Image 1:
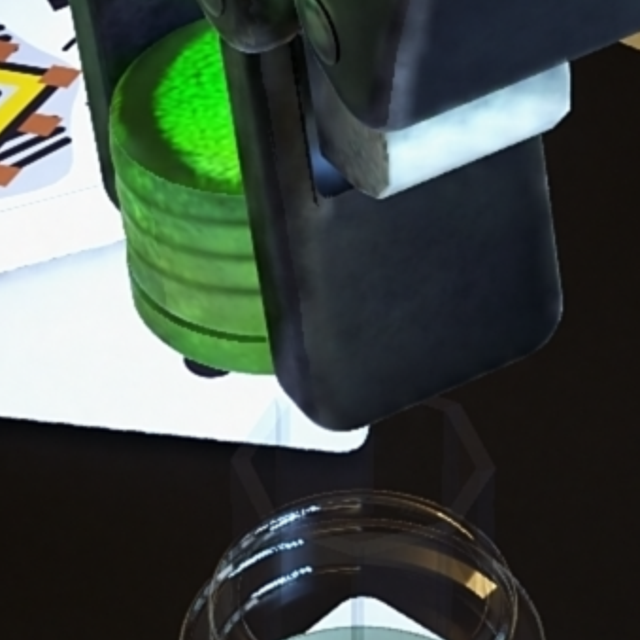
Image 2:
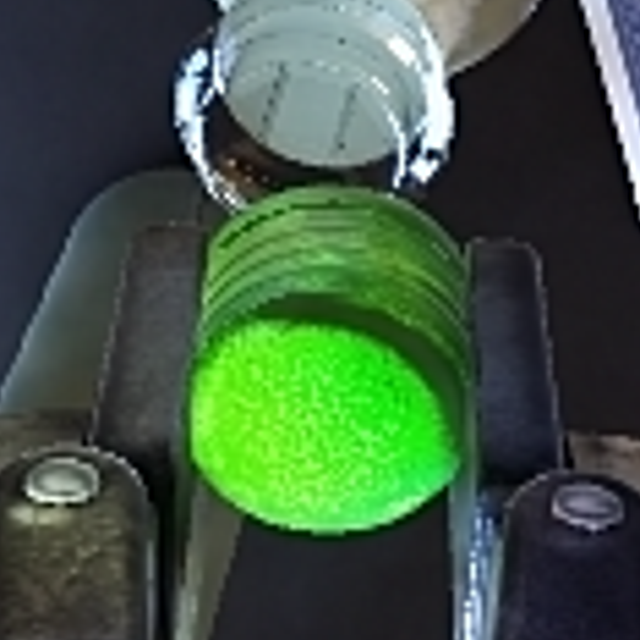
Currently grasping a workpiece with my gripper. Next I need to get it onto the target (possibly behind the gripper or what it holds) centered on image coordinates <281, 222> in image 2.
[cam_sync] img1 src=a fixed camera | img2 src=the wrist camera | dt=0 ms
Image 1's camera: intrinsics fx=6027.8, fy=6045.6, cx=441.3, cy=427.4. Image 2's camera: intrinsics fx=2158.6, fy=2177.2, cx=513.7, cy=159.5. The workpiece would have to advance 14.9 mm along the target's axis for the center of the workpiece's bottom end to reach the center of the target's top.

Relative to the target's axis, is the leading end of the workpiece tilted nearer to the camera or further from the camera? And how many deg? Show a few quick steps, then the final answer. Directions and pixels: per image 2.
If it were straight, the workpiece would be seen about 37° from end-on
It's seen about 33° from end-on
Its rear end leans 37 - 33 = 4° nearer to the camera, so its leading end points further from the camera
Answer: 4° further
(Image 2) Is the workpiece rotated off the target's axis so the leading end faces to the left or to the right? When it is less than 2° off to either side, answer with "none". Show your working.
Leading end at (333, 304)
10 mm back along its center line: (330, 367)
If it were straight, that would be at (316, 371)
The difference has a component of 12.5 px to the right
At about 11.44 px/mm, that's 12.5 / 11.44 = 1.1 mm
Its rear end leans asin(1.1 / 10) = 6° that way, so its leading end points to the left
Answer: Left
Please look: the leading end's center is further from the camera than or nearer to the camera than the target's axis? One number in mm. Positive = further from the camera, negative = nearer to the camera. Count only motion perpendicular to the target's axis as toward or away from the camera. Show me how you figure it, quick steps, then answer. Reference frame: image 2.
Image 2: leading end at (333, 304), target at (281, 222)
Image 1: leading end at (298, 275), target at (363, 464)
Let g be the gap along the axis, d the offset away from image 2's camera, and s the offset to the right in image 2
s ≈ 6.7 mm
In image 2 it looks 5.8 mm out along the axis: 0.57 g + 0.82 d - 0.02 s = 5.8
In image 1 it looks -5.1 mm across the axis (right is positive): 0.95 d - 0.32 s = -5.1
Solving: g = 14.9 mm, d = -3.1 mm
Answer: -3.1
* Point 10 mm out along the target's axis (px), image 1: (363, 369)
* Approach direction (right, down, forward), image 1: [-0.01, 0.73, 0.68]
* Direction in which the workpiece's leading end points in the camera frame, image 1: [0.10, 0.78, 0.62]
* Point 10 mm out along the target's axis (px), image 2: (264, 281)
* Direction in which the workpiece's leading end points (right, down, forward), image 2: [-0.05, -0.49, 0.87]
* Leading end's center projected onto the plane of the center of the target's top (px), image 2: (355, 215)
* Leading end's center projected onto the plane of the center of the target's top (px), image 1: (298, 416)
